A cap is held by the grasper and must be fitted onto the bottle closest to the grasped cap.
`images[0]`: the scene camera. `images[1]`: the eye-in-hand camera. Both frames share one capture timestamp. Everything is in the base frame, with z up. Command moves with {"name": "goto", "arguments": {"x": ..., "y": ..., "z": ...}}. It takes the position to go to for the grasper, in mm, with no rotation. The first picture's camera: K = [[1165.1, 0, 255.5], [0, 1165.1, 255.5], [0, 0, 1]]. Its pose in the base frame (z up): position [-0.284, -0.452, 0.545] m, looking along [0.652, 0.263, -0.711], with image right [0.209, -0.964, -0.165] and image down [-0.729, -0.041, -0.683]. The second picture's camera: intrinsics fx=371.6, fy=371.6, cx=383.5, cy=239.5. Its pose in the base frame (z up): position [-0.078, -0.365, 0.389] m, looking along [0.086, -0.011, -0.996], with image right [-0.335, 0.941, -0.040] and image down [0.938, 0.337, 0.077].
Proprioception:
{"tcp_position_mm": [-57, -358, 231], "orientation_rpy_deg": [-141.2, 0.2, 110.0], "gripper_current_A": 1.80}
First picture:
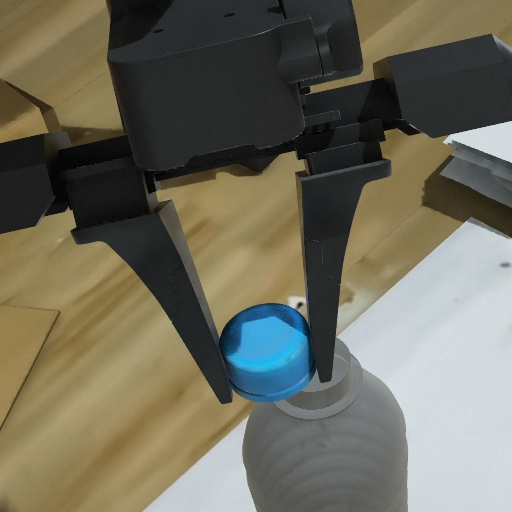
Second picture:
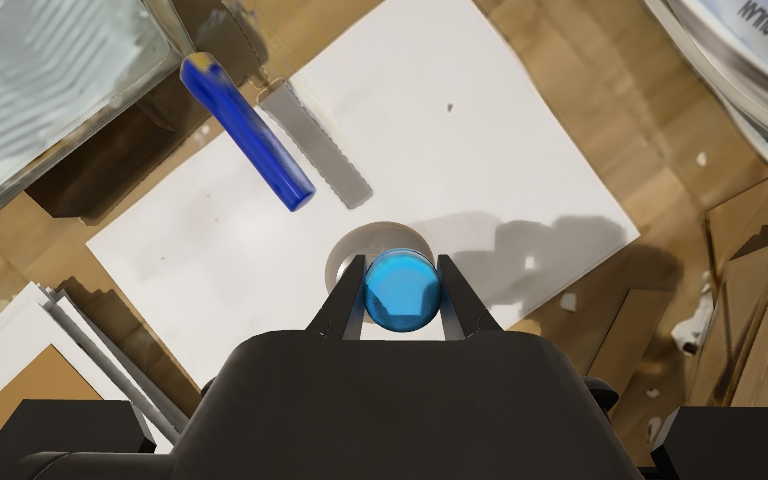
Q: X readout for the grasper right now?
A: -57
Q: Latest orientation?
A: [-141.2, 0.2, 110.0]
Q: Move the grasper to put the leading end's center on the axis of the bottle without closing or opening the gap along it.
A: {"name": "goto", "arguments": {"x": -51, "y": -371, "z": 231}}
